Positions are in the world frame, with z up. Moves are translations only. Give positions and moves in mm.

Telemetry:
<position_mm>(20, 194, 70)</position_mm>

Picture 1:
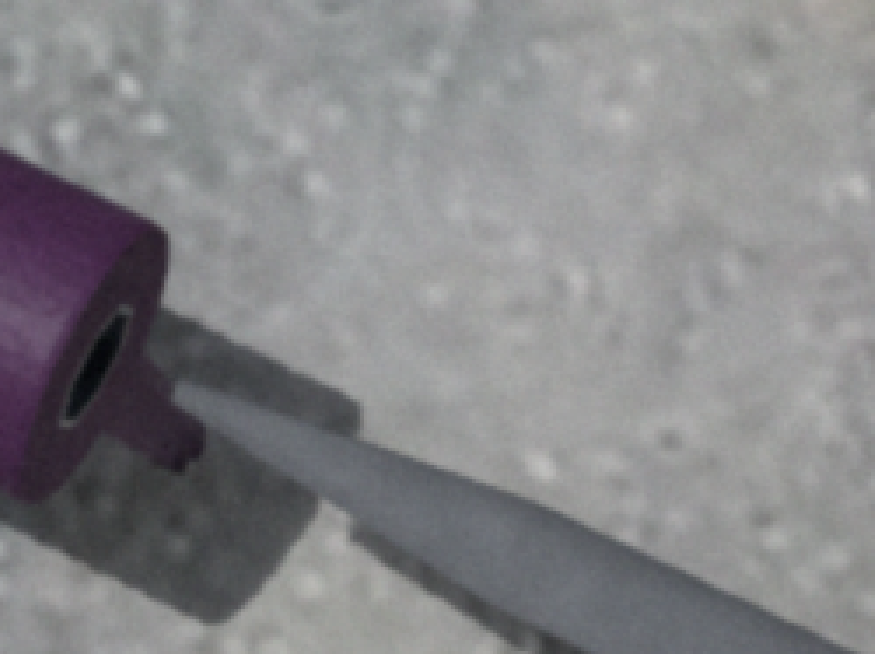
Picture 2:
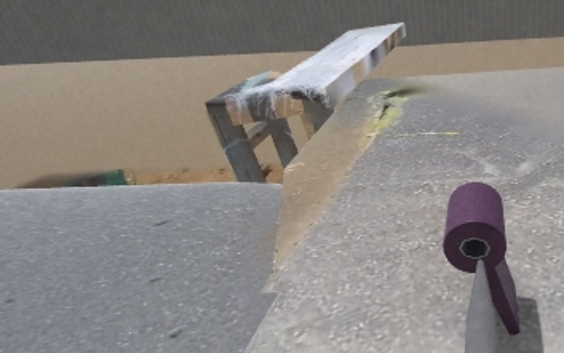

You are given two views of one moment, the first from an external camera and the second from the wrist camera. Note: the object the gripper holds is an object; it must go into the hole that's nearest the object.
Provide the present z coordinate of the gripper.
70
